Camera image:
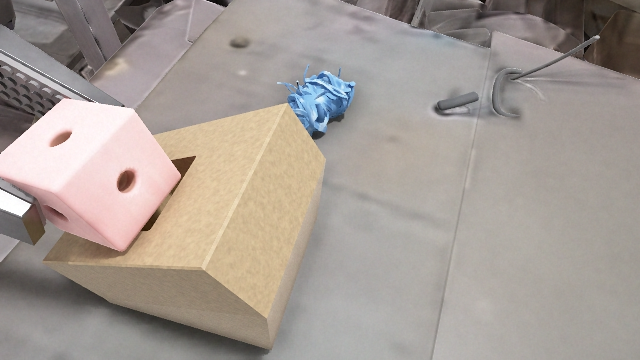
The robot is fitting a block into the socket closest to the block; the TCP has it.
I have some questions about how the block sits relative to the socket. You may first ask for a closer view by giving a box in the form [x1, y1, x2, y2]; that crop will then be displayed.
[0, 50, 310, 360]
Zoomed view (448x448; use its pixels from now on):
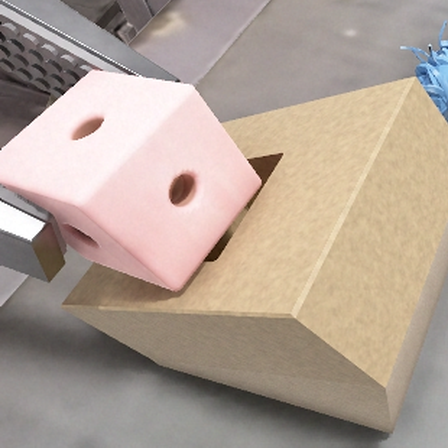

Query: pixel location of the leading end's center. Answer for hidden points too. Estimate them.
[177, 221]

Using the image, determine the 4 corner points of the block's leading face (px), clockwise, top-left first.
[174, 162], [265, 183], [180, 294], [85, 260]

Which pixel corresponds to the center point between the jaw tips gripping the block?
[102, 171]

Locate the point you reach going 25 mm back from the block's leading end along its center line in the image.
[101, 142]

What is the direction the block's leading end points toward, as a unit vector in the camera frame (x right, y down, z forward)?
[0.21, 0.64, 0.74]

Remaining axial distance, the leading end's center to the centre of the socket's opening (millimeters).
4 mm

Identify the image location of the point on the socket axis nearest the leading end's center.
[196, 196]

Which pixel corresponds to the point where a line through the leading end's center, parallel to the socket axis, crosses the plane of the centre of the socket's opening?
[191, 232]

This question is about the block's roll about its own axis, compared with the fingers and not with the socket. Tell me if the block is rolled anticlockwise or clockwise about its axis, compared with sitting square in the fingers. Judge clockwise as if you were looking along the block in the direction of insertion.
clockwise

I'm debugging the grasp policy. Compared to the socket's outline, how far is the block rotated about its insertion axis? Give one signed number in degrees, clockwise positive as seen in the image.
7°

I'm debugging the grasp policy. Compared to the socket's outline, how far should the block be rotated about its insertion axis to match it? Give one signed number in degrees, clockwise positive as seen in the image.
-7°

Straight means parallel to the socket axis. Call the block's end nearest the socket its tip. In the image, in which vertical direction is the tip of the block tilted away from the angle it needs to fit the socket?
Down

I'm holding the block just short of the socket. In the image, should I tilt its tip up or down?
Up

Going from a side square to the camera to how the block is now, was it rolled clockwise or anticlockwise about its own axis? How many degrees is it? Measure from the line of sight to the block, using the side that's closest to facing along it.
anticlockwise, 19°

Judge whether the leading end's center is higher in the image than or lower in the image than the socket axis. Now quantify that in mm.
lower, 7 mm

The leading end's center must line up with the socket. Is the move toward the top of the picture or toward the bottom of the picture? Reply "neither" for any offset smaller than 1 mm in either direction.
up

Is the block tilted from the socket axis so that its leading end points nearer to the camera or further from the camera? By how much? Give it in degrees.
further, 15°

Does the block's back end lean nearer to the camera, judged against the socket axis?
yes
